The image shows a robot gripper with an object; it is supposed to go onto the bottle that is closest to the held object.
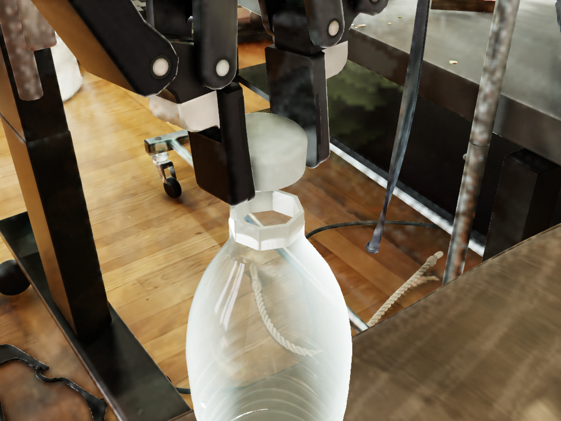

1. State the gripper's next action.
Tilt the object's top 3° to the left and 4° further from the camera, pivoting on its lower end. Shift the object 1.5 mm to the right and 9.4 mm nearer to the camera. Then guide it straight on.
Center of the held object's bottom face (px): [260, 165]
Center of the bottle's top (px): [266, 207]
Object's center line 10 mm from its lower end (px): [261, 138]
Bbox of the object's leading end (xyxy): [215, 141, 305, 191]
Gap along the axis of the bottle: 10.6 mm
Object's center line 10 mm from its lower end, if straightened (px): [259, 137]
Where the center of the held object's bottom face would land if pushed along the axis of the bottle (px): [261, 192]
